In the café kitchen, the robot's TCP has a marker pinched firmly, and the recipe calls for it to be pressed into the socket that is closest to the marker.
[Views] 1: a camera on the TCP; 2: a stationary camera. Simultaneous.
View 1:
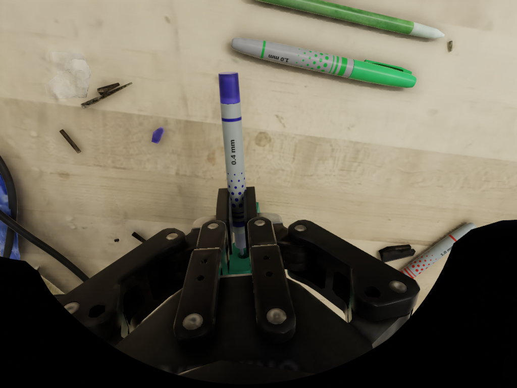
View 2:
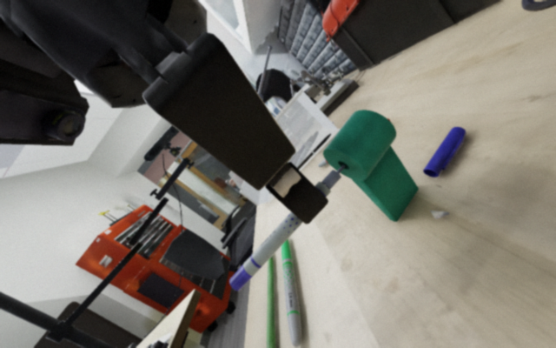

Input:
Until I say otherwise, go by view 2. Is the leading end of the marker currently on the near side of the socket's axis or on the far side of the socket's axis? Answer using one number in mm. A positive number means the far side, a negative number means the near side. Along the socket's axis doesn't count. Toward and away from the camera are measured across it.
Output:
-1
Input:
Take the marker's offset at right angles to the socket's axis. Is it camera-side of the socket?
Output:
Yes.
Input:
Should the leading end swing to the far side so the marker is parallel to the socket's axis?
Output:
yes
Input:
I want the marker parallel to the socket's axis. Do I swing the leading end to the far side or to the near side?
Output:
far side
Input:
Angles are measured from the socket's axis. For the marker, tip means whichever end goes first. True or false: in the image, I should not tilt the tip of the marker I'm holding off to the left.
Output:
False
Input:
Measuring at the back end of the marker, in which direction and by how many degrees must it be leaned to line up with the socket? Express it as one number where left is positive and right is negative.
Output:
-5°
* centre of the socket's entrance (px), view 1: [244, 254]
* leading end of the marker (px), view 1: [242, 255]
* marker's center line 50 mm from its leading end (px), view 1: [236, 187]
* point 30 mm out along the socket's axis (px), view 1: [235, 215]
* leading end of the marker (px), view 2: [344, 165]
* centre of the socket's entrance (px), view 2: [343, 165]
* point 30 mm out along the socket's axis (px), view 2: [318, 198]
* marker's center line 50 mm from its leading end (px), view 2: [296, 217]
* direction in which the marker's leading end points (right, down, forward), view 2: [0.68, -0.73, 0.04]
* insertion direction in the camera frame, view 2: [0.62, -0.77, 0.14]
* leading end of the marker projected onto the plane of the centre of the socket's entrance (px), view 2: [344, 165]
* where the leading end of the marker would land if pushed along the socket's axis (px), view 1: [242, 255]
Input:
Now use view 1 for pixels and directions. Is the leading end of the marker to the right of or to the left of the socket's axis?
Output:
left
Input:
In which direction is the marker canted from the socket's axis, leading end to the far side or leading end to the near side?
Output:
far side
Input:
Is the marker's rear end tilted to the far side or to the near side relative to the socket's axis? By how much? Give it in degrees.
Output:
near side, 3°
